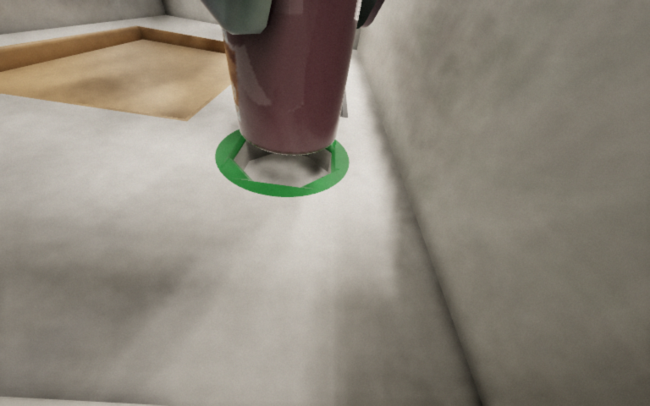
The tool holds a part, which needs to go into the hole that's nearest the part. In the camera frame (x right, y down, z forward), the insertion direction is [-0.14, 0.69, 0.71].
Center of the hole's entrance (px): [286, 151]
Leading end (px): [289, 131]
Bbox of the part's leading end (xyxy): [240, 111, 335, 157]
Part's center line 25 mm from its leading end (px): [290, 32]
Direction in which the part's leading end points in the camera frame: [-0.13, 0.69, 0.71]
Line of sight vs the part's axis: 62.9°
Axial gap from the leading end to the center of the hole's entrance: 7 mm
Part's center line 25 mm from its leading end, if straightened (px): [291, 32]
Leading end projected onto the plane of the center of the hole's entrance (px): [289, 149]

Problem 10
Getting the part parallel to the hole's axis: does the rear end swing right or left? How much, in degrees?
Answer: Right, 0.4°

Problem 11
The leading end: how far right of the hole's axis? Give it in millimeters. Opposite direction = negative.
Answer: 1

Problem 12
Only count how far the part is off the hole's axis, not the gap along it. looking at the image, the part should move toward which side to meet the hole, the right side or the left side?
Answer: the left side

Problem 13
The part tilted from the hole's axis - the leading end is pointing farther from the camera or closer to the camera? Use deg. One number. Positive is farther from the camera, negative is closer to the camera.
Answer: -0.2
